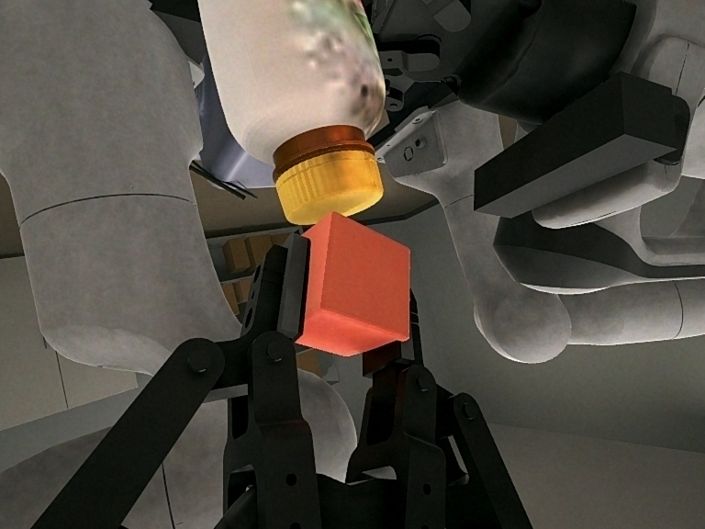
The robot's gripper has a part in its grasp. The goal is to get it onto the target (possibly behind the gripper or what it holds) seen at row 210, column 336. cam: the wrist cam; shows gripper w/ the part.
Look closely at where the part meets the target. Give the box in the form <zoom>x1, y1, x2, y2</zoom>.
<zoom>210, 160, 430, 380</zoom>
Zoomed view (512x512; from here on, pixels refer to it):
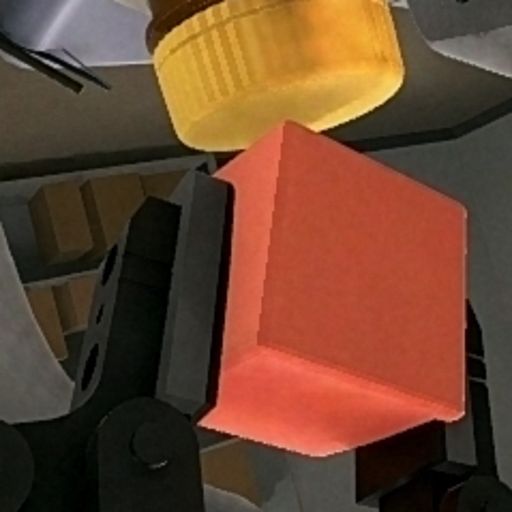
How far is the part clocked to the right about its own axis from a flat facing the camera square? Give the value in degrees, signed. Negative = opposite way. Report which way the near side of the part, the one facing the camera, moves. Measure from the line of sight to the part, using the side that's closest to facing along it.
33
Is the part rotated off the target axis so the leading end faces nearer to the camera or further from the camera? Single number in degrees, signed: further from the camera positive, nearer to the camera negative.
25
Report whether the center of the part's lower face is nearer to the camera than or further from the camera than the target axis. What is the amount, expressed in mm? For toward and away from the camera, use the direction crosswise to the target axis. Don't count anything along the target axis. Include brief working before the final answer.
Leading end at [314, 205], target at [293, 116]
Gap along the axis ≈ 15.1 mm
Pushed straight on, it lands at [289, 118]
Its miss has a component of 0.3 px further from the camera
Scale that way ≈ 1.42 px/mm
Offset = 0.3 / 1.42 = 0.2 mm
Answer: 0.2 mm further
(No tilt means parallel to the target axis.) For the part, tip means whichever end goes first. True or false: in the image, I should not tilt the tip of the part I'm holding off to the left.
False
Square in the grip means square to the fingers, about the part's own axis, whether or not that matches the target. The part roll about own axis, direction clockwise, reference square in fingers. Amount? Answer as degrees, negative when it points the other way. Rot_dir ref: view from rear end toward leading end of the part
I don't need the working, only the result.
8
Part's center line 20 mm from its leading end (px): [302, 318]
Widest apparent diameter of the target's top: 230 px
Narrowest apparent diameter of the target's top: 53 px
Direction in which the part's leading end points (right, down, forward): [0.08, -0.88, 0.47]
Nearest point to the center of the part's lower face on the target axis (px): [318, 204]
